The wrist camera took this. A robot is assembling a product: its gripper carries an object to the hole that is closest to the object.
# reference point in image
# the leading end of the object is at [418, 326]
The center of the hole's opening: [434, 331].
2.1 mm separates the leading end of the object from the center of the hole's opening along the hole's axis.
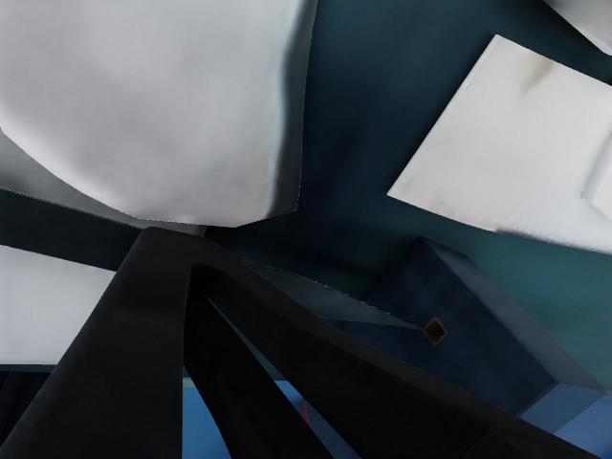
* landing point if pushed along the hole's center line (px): [423, 327]
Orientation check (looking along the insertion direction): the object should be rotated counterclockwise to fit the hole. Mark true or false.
False
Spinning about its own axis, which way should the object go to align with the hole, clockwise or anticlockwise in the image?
It should go clockwise.
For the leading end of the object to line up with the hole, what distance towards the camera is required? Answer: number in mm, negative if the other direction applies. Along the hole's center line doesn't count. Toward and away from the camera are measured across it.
4.5
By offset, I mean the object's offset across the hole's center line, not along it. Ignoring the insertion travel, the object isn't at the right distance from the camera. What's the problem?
It's too far from the camera.
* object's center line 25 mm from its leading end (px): [360, 310]
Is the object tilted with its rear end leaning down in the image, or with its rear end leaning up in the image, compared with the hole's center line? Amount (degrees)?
1° up
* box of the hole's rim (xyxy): [424, 318, 445, 344]
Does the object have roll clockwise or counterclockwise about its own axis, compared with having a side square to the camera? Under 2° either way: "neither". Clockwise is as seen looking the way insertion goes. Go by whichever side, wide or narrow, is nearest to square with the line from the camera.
clockwise
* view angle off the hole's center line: 38°
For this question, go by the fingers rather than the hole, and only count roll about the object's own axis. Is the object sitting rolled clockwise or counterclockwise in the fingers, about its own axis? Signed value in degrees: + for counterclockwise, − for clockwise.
22
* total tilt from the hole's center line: 1°
